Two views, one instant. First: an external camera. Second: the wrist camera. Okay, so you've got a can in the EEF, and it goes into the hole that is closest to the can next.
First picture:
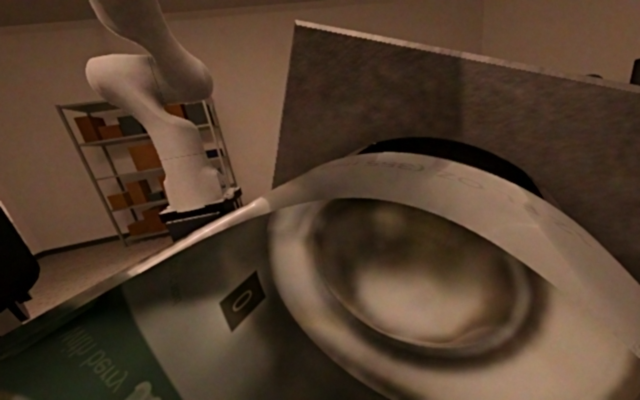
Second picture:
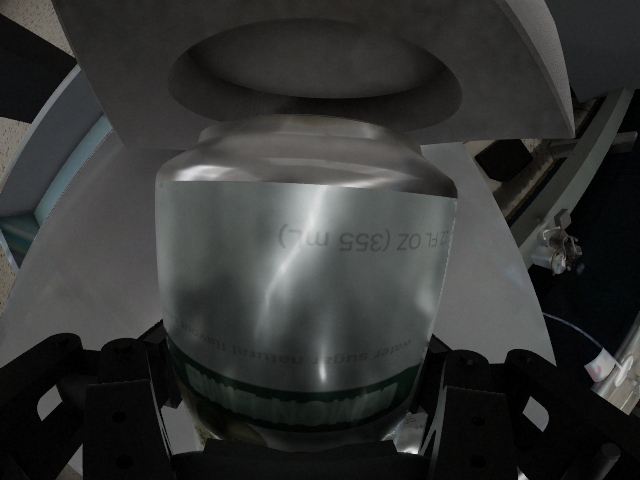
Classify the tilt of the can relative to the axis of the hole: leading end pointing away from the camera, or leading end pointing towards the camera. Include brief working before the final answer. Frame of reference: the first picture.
Leading end at x=394, y=274
20 mm back along its center line: x=369, y=347
If it were straight, that would be at x=369, y=343
The difference has a component of 3.7 px away from the camera
At about 3.46 px/mm, that's 3.7 / 3.46 = 1.1 mm
Its tail end leans asin(1.1 / 20) = 3° that way, so its leading end points towards the camera
So: towards
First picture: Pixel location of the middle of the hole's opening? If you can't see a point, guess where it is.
x=402, y=257
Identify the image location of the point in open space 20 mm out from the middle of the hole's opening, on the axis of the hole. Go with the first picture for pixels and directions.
x=384, y=309
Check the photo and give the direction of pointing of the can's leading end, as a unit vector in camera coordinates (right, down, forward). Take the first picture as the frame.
[0.51, -0.37, 0.77]
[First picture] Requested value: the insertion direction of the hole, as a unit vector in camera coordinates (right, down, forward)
[0.51, -0.32, 0.79]
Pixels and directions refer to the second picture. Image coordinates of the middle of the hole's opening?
x=313, y=102
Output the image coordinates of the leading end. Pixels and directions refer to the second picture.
x=310, y=137
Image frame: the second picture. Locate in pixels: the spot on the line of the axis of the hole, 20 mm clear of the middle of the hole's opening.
x=307, y=184
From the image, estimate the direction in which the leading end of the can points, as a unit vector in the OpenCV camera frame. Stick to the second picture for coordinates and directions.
[0.07, -0.98, -0.19]
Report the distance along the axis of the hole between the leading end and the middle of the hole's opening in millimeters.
9.0 mm
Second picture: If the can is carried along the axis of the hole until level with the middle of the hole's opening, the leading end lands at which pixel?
x=312, y=101
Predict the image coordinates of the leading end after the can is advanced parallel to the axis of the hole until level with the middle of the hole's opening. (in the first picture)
x=401, y=256
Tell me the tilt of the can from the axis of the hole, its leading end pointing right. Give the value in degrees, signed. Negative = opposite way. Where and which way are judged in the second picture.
1
